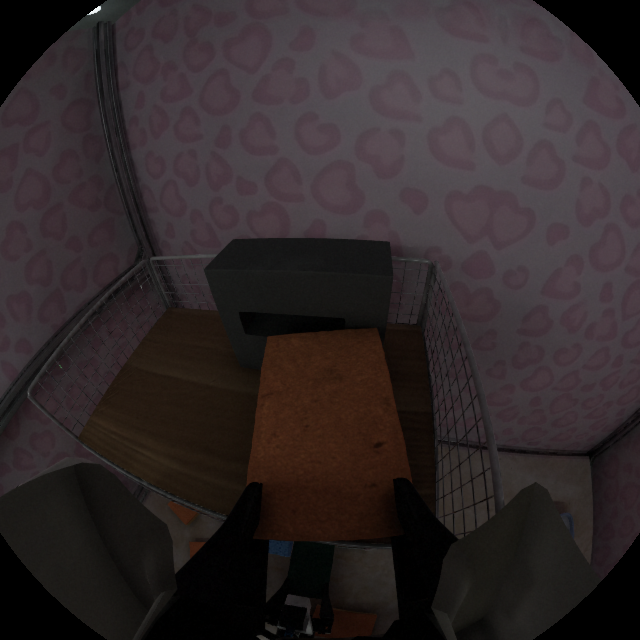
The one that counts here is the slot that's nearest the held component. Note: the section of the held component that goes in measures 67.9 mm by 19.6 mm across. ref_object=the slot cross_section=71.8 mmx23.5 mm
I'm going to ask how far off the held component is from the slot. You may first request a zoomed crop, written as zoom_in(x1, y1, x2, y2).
zoom_in(130, 270, 500, 640)
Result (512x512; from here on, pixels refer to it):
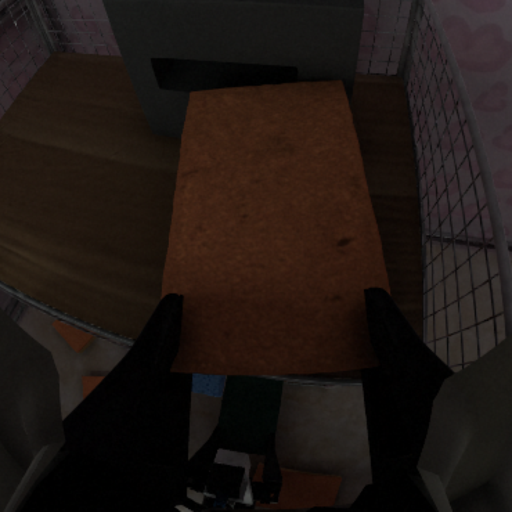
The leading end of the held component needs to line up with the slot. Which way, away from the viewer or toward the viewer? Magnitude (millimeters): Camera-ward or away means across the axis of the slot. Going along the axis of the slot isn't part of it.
5.9 mm away
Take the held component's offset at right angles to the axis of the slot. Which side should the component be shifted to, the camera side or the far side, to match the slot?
The far side, 5.9 mm.
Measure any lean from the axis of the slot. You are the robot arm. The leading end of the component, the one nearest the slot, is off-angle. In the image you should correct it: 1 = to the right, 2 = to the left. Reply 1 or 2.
1
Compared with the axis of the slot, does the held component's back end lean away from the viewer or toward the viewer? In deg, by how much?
4° toward
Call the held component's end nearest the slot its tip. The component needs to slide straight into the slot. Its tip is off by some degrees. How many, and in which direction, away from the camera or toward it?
4 degrees, away from the camera.
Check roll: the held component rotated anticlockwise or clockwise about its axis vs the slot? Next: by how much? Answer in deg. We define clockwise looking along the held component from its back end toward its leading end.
1° anticlockwise
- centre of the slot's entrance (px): (222, 80)
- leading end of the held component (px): (266, 97)
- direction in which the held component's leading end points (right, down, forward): [-0.02, -0.65, 0.76]
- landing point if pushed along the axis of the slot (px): (269, 85)
